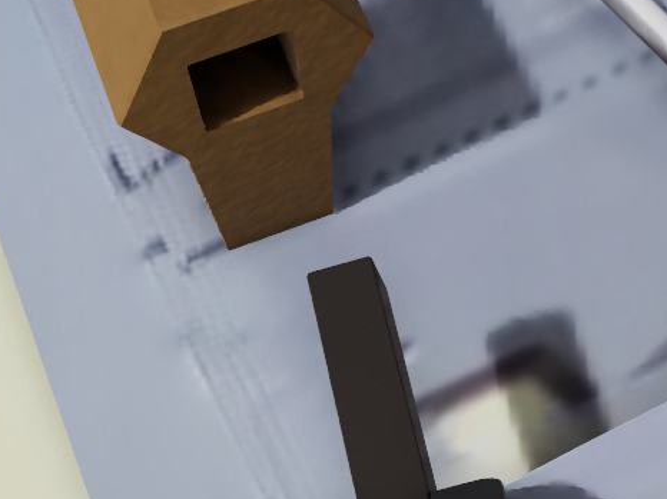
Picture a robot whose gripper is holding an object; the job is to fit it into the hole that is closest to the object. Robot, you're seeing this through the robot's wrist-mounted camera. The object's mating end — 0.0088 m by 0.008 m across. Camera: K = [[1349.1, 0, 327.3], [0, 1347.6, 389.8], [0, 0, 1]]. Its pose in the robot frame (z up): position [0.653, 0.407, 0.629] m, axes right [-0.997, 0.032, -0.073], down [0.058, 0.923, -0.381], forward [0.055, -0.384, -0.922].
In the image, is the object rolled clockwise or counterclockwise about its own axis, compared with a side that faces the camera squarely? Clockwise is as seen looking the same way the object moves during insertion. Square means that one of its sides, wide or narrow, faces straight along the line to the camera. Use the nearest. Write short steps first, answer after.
Across its leading end, its midline runs from (315, 288) to (378, 270)
Square to the camera, that would run from (314, 286) to (379, 272)
So it's rolled about 8° counterclockwise
Final answer: counterclockwise
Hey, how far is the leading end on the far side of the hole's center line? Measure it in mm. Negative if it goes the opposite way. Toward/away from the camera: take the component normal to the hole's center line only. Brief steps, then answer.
Leading end at (346, 279), hole at (247, 82)
Gap along the axis ≈ 28.7 mm
Pushed straight in, it lands at (266, 87)
Its miss has a component of 12.1 px farther from the camera
Scale that way ≈ 4.83 px/mm
Offset = 12.1 / 4.83 = 2.5 mm
Final answer: 2.5
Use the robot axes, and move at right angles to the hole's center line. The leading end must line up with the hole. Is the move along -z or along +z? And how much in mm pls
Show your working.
Move right ≈ -1.9 mm, along [-0.94, -0.31, 0.11]
Move farther from the camera ≈ -2.5 mm, along [-0.11, -0.04, -0.99]
z: -1.9 × 0.11 + -2.5 × -0.99 = 2.3 mm
Final answer: +z, 2.3 mm
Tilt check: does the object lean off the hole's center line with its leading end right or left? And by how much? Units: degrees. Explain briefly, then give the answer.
Leading end at (346, 279)
20 mm back along its center line: (381, 437)
If it were straight, that would be at (409, 430)
The difference has a component of 29.1 px left
At about 9.11 px/mm, that's 29.1 / 9.11 = 3.2 mm
Its back end leans asin(3.2 / 20) = 9° that way, so its leading end points right
Final answer: right, 9°
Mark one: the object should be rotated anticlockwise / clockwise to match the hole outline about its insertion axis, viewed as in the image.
clockwise
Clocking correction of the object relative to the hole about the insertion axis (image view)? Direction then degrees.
CW 10 deg
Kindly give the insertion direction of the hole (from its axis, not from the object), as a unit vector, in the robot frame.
[0.31, -0.95, 0.00]
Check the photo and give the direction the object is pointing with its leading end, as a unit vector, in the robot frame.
[0.15, -0.99, 0.00]
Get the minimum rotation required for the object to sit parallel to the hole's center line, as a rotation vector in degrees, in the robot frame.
[0, 0, 9]
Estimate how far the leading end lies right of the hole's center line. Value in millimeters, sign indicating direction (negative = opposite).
1.9
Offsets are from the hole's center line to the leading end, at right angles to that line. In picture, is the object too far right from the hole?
Yes
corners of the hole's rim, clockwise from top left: (186, 65), (292, 28), (304, 97), (206, 132)
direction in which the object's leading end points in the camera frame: [-0.19, -0.90, 0.39]
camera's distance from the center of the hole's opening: 16.9 cm
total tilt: 9°
